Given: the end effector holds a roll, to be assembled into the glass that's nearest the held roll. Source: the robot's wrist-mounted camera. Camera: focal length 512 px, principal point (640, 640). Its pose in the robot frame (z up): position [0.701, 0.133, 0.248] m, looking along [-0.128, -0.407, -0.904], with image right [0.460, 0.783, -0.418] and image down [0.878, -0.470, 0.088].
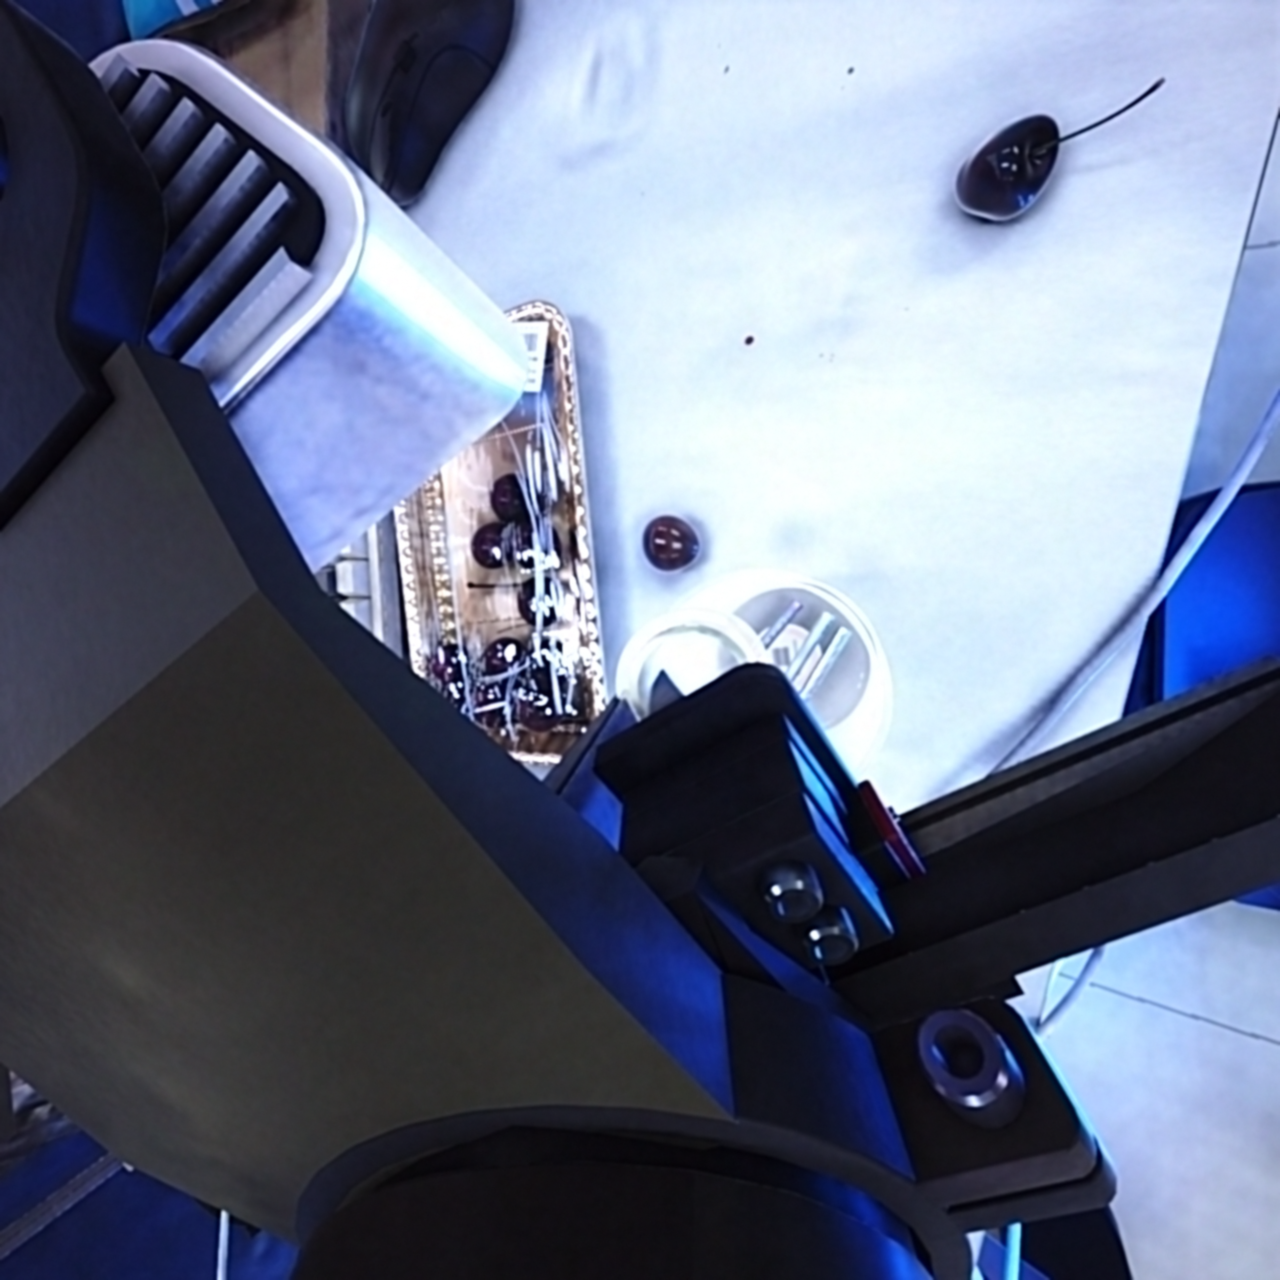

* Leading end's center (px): (699, 676)
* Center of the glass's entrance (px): (751, 693)
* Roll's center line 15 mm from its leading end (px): (691, 686)
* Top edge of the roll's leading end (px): (699, 606)
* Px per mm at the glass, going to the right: 3.2
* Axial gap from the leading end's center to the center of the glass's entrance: 16 mm
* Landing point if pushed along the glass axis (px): (714, 668)
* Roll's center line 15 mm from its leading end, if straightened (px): (681, 684)
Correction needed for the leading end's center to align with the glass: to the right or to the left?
Right
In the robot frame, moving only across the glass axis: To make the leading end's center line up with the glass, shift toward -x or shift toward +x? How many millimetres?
+x, 12 mm
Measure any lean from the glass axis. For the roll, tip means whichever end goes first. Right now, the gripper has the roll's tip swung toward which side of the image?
Left
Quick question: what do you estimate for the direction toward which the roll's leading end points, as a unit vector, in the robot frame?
[-0.11, -0.15, -0.98]
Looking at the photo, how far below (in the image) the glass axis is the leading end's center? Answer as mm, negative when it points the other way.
-7
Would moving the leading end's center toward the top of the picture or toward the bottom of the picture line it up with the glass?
Down
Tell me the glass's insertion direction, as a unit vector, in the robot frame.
[0.00, 0.00, -1.00]
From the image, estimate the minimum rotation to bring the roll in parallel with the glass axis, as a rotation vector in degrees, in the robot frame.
[9, -7, 0]
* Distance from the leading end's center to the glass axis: 14 mm
